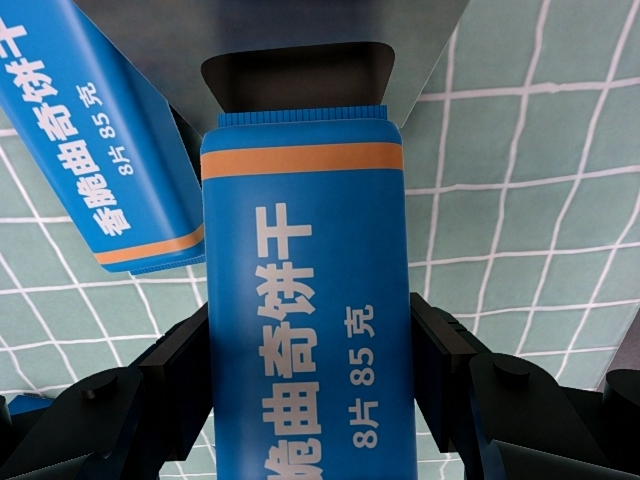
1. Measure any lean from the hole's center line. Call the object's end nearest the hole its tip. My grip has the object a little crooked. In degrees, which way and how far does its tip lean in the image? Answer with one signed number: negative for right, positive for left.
-2°
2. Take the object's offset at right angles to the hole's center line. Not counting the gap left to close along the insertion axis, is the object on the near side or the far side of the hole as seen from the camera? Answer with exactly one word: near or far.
near
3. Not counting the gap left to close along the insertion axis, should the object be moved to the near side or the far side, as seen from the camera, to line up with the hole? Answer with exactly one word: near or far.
far
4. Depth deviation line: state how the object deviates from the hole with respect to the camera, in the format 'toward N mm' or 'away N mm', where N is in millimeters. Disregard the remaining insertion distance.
toward 4 mm
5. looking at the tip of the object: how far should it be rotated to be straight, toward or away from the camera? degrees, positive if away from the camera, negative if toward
+6°
